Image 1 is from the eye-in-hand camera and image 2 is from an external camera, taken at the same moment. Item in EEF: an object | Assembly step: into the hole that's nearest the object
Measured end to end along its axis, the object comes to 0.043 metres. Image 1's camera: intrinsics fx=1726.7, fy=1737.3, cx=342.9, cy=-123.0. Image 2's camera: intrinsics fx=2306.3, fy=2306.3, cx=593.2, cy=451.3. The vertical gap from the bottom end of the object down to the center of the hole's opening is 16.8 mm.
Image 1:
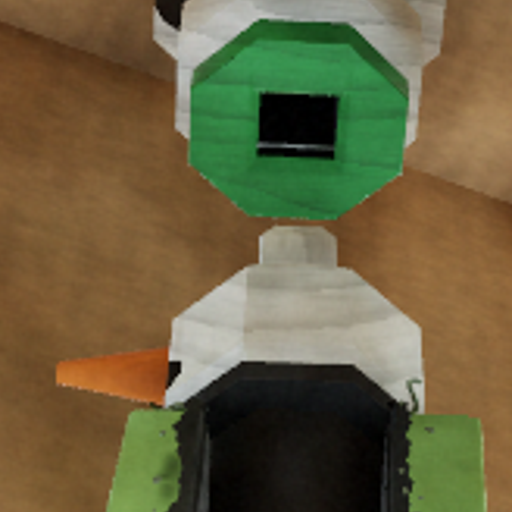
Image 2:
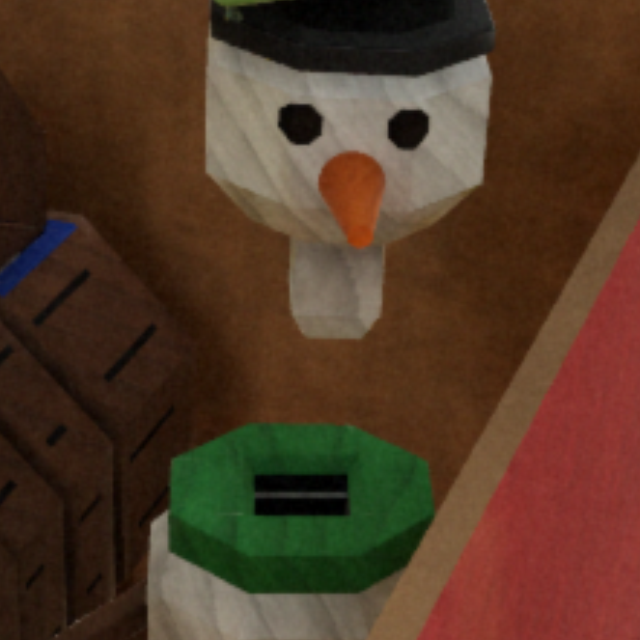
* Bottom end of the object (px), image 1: (297, 245)
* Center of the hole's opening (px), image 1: (297, 132)
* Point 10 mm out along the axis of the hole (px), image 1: (296, 186)
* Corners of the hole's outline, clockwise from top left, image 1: (254, 93), (345, 97), (339, 171), (251, 167)
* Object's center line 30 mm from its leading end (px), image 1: (292, 464)
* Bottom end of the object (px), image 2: (332, 326)
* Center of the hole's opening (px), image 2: (302, 485)
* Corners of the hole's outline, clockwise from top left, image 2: (247, 458), (353, 459), (358, 512), (248, 512)
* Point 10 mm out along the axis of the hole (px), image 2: (304, 393)
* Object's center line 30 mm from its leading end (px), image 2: (350, 15)
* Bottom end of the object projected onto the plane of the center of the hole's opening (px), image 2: (327, 483)
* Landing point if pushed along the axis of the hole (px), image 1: (299, 150)
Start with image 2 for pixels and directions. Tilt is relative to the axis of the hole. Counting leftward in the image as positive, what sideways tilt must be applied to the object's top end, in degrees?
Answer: 1.6°
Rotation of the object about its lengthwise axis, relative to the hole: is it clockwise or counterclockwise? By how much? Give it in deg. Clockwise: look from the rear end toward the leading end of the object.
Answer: Counterclockwise, 0.8°
